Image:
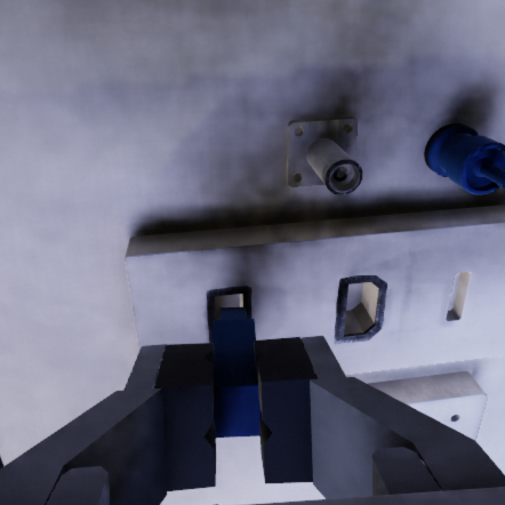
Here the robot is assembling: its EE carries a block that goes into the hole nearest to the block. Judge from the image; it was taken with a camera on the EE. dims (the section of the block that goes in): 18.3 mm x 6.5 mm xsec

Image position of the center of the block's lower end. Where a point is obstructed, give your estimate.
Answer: (233,342)
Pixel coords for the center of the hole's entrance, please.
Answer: (230,323)
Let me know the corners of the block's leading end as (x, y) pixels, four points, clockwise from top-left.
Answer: (220,307), (245,306), (247,377), (221,378)
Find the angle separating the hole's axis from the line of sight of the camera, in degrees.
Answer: 44
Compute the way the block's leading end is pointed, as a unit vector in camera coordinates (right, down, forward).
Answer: [-0.02, -0.02, 1.00]
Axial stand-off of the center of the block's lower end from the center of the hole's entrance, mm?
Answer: 6.8 mm
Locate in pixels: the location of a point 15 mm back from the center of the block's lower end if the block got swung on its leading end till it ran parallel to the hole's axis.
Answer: (241,397)
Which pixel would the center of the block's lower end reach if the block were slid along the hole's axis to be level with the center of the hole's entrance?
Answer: (230,323)
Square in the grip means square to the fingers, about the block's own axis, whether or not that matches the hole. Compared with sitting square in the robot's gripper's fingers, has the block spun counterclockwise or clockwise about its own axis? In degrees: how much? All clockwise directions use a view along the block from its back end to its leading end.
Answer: 1 degree clockwise
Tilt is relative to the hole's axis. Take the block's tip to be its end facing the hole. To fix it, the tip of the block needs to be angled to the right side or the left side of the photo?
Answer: It needs to be angled to the left side.
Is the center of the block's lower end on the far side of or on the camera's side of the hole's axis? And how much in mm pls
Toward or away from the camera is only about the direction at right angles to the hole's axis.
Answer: 0.1 mm to the camera's side
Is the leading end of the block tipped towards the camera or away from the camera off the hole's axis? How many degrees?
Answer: 20 degrees away
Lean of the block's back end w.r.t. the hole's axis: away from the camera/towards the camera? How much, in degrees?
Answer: 20 degrees towards
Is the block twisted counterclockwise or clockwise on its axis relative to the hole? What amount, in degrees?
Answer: 2 degrees clockwise
